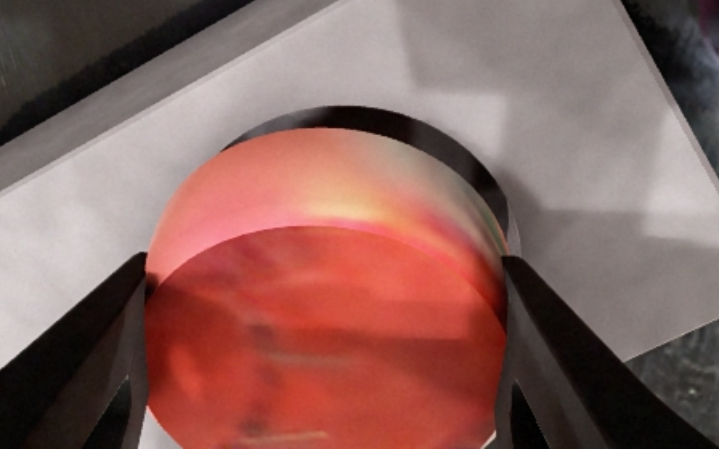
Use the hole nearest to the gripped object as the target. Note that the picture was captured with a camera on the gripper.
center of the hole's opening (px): [346, 264]
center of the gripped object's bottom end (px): [330, 267]
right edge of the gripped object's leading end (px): [504, 280]
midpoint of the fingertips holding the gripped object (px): [325, 291]
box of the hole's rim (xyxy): [175, 105, 521, 408]
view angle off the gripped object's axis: 45 degrees
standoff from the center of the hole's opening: 6.2 mm
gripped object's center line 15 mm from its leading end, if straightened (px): [325, 342]
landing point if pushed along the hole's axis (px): [332, 242]
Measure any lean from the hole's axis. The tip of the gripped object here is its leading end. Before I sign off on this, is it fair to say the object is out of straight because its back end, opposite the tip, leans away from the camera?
Yes
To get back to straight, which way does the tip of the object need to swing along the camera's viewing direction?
Away from the camera
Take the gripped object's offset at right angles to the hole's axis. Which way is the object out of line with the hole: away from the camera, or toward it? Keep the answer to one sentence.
It is out of line toward the camera.
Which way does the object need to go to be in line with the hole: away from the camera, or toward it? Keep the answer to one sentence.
It needs to go away from the camera.
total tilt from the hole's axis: 8 degrees
